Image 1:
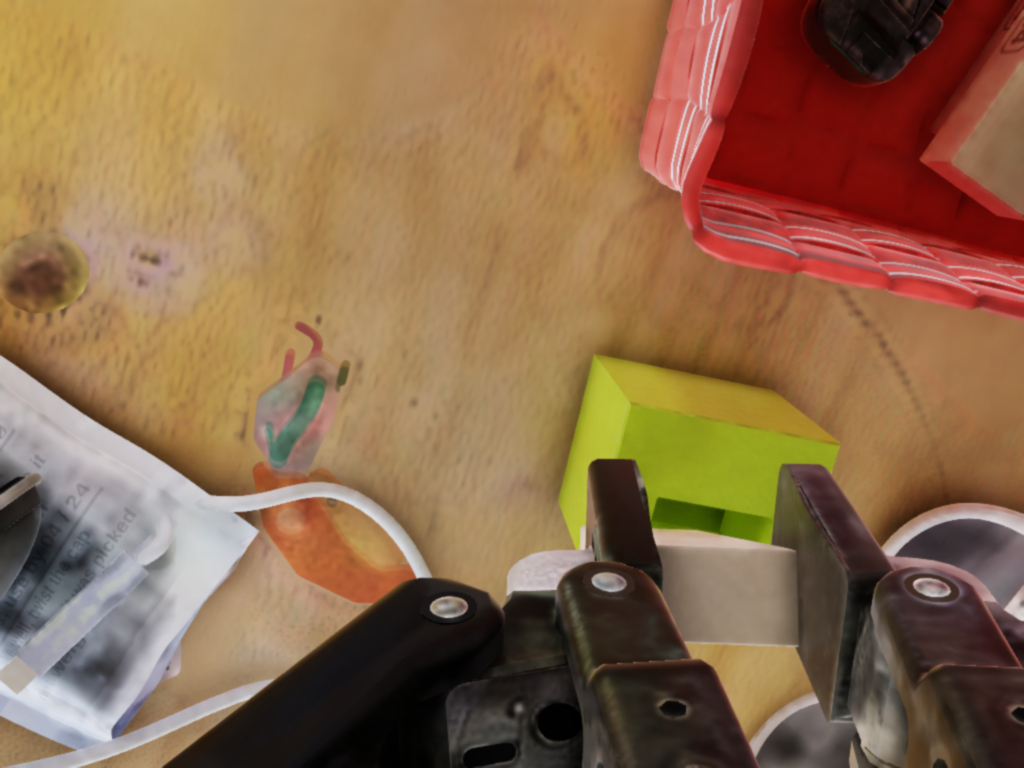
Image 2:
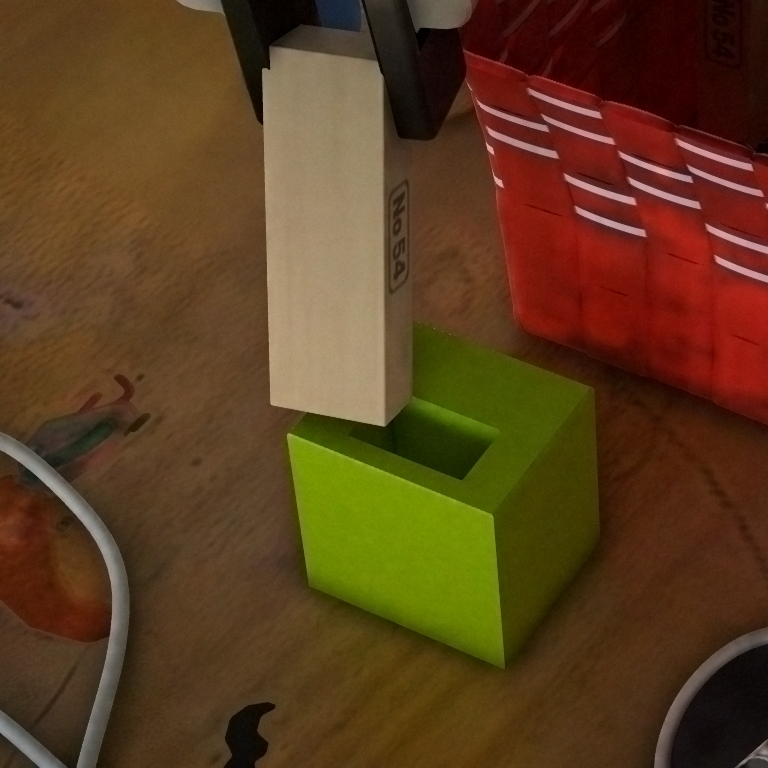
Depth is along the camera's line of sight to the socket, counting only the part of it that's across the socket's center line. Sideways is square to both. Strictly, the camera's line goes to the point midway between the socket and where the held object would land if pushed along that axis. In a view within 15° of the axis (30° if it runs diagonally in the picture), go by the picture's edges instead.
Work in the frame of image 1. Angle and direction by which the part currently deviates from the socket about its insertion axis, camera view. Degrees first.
9° counterclockwise
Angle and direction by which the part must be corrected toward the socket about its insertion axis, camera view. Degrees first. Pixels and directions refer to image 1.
9° clockwise
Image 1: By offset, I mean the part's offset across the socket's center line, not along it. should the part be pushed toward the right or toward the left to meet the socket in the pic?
toward the right
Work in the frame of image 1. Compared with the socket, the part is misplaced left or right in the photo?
Left
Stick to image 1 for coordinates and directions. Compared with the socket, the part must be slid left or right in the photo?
Right
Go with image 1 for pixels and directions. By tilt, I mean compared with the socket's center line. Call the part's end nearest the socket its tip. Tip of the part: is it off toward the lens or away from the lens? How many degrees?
Away from the lens, 18°
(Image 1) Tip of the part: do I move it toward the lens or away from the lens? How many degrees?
Toward the lens, 18°
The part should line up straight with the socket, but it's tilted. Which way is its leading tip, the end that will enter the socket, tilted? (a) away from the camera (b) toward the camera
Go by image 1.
a
